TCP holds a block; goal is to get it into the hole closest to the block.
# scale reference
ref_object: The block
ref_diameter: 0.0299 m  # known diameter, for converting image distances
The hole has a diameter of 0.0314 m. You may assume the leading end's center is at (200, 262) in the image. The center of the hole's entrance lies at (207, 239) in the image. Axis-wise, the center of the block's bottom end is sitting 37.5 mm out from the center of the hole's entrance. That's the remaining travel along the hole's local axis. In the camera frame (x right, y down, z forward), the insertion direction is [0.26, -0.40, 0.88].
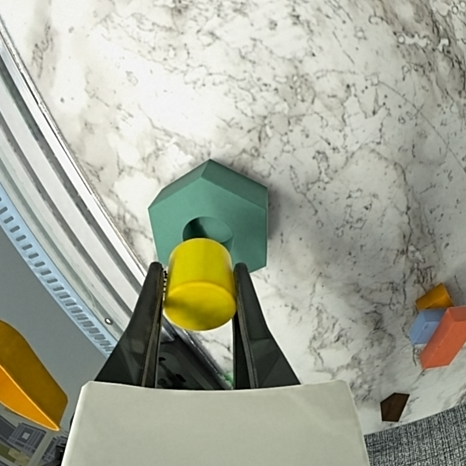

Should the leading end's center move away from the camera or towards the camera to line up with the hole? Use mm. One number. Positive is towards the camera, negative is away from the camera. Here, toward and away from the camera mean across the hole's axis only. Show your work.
Leading end at (200, 262), hole at (207, 239)
Gap along the axis ≈ 37.5 mm
Pushed straight in, it lands at (213, 223)
Its miss has a component of 16.9 px towards the camera
Scale that way ≈ 1.4 px/mm
Offset = 16.9 / 1.4 = 12.1 mm
Answer: -12.1
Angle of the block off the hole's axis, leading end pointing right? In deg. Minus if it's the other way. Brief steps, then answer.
Leading end at (200, 262)
30 mm back along its center line: (200, 308)
If it were straight, that would be at (184, 307)
The difference has a component of 15.1 px right
At about 2.46 px/mm, that's 15.1 / 2.46 = 6.1 mm
Its tail end leans asin(6.1 / 30) = 12° that way, so its leading end points left
Answer: -12
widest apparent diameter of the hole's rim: 52 px
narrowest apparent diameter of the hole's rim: 42 px
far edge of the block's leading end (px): (192, 284)
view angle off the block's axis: 39 degrees
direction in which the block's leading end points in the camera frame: [0.05, -0.41, 0.91]
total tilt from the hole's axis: 12 degrees
